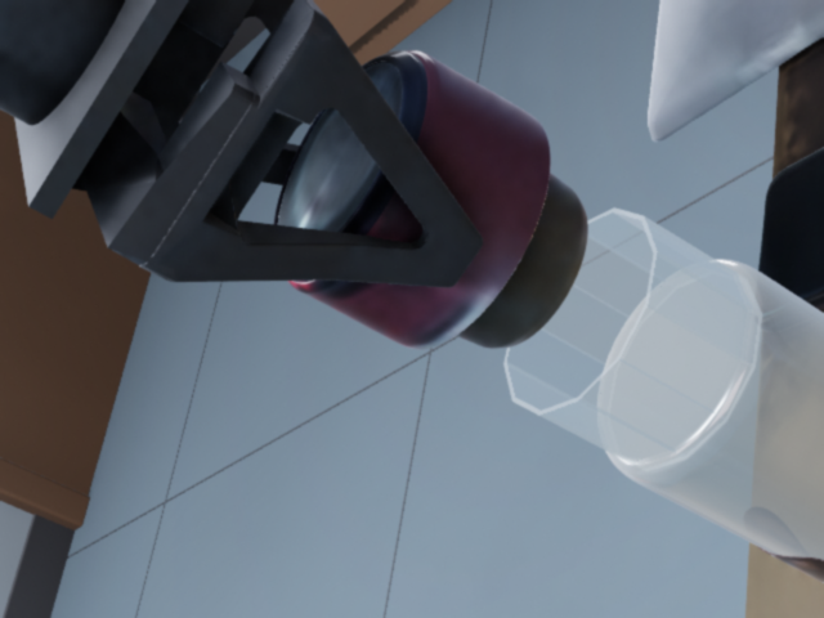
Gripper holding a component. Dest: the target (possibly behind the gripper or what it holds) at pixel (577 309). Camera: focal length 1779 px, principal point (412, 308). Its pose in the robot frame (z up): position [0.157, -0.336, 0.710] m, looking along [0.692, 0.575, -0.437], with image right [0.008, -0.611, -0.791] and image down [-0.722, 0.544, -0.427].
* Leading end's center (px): (534, 271)
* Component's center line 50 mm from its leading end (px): (383, 187)
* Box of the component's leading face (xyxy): [481, 195, 591, 350]
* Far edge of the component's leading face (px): (500, 252)
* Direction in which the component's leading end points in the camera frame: [0.80, 0.42, 0.43]
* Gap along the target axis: 17 mm
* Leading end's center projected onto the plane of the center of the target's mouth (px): (583, 299)
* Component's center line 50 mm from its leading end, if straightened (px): (384, 186)
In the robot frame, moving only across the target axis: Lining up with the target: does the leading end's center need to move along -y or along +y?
+y
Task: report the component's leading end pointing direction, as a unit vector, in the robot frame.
[0.00, -0.01, -1.00]
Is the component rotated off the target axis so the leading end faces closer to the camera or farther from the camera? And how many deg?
0 degrees
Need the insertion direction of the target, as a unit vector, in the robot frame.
[0.00, 0.00, -1.00]
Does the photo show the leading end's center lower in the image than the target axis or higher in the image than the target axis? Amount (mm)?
Higher, 3 mm
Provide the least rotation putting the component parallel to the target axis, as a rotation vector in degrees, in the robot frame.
[1, 0, 0]
